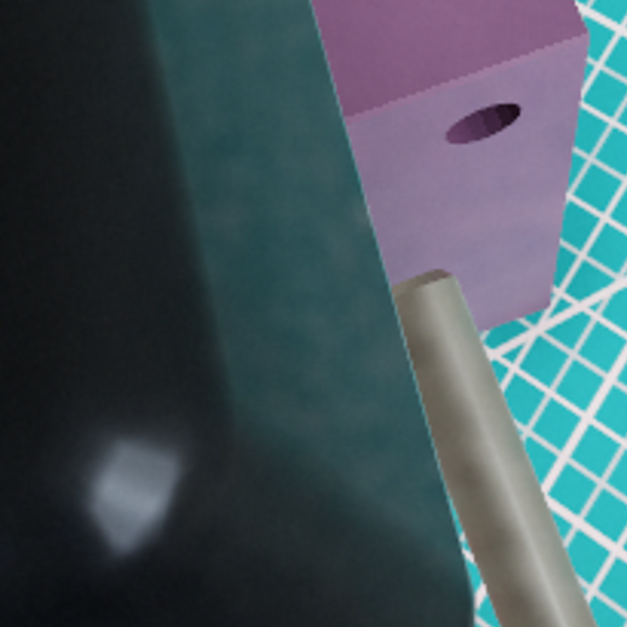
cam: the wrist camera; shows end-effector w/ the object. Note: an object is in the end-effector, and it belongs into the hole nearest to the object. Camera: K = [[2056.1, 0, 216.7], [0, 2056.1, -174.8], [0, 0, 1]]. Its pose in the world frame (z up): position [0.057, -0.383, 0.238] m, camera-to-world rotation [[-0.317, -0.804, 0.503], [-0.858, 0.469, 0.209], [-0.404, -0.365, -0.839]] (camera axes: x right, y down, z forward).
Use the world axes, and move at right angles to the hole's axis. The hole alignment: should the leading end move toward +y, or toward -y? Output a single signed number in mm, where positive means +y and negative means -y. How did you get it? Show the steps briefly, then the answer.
Move to the right ≈ 10.4 mm, along [0.00, -0.98, -0.20]
Move further from the camera ≈ 18.1 mm, along [0.00, 0.20, -0.98]
y: 10.4 × -0.98 + 18.1 × 0.2 = -6.6 mm
Final answer: -6.6
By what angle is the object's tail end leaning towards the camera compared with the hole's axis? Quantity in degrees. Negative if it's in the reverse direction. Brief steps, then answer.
If it were straight, the object would be seen about 73° from end-on
It's seen about 86° from end-on
Its tail end leans 86 - 73 = 13° further from the camera, so its leading end points nearer to the camera
Final answer: -13
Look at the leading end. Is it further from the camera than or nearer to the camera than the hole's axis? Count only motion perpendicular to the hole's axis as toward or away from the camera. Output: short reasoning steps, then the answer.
Leading end at (410,280), hole at (483,123)
Gap along the axis ≈ 15.9 mm
Pushed straight in, it lands at (338,99)
Its miss has a component of 77.2 px nearer to the camera
Scale that way ≈ 4.28 px/mm
Offset = 77.2 / 4.28 = 18.0 mm
Final answer: nearer
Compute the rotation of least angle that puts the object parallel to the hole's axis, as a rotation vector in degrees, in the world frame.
[0, 12, 3]
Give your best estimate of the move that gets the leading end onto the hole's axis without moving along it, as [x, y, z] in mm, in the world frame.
[0.0, -6.6, -19.8]
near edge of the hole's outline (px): (478,110)
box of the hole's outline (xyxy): [445, 103, 521, 144]
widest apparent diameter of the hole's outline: 83 px
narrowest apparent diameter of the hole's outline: 28 px
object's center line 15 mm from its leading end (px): (487,472)
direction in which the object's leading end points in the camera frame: [-0.35, -0.89, 0.30]
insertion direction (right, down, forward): [-0.32, -0.80, 0.50]
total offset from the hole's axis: 20.9 mm
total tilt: 13 deg
